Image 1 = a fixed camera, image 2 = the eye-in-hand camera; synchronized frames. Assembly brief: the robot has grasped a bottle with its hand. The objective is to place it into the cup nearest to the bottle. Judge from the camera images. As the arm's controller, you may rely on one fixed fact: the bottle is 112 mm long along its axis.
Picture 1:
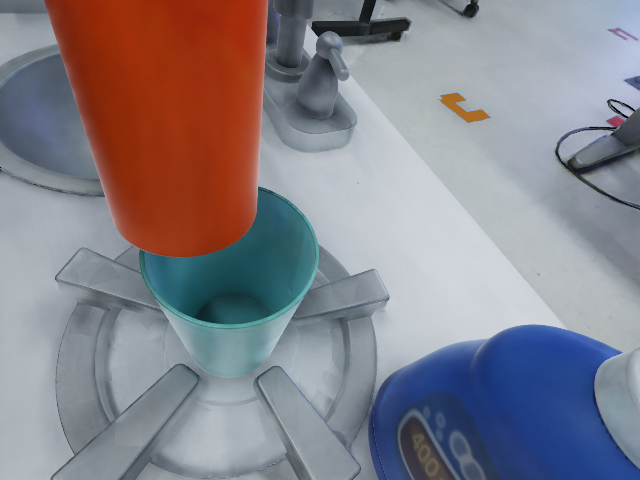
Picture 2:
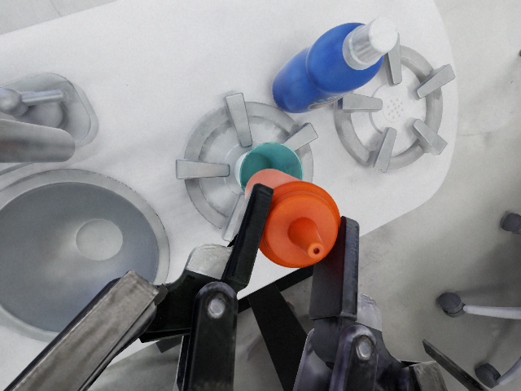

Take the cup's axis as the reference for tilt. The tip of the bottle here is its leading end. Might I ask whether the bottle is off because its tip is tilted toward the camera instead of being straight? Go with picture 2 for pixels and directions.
No
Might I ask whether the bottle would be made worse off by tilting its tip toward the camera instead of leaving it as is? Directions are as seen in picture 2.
No
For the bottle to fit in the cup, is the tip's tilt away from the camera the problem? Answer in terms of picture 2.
Yes
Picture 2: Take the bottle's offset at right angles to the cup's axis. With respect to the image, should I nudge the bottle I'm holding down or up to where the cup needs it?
up
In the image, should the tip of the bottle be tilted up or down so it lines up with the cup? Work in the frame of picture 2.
down
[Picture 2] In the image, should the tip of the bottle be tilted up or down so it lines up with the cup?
down
